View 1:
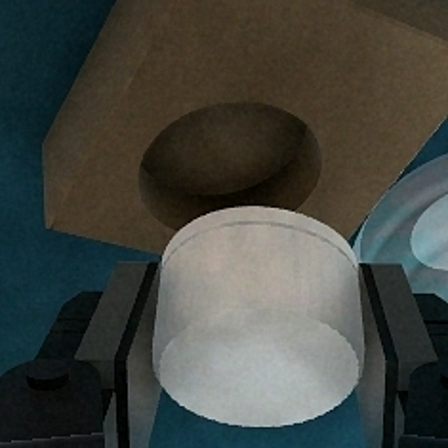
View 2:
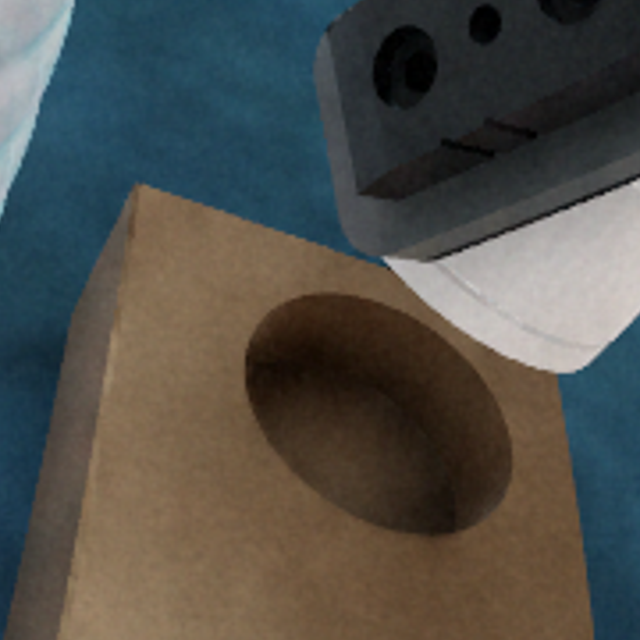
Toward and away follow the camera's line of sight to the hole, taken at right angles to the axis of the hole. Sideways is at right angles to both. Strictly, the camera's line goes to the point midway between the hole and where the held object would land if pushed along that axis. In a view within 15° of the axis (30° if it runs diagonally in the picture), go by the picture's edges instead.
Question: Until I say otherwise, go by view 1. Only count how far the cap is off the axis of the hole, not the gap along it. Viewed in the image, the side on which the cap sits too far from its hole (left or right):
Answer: Right
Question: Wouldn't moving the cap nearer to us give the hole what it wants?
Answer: Yes
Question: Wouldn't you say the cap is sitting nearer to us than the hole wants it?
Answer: No
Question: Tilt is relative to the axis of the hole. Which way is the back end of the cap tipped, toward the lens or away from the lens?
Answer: Toward the lens
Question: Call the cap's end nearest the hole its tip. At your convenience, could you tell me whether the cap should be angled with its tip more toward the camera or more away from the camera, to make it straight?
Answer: Toward
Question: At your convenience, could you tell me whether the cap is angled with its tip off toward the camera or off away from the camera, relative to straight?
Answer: Away
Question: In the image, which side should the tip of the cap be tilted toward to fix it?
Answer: Left
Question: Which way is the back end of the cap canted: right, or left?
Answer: It's canted left.
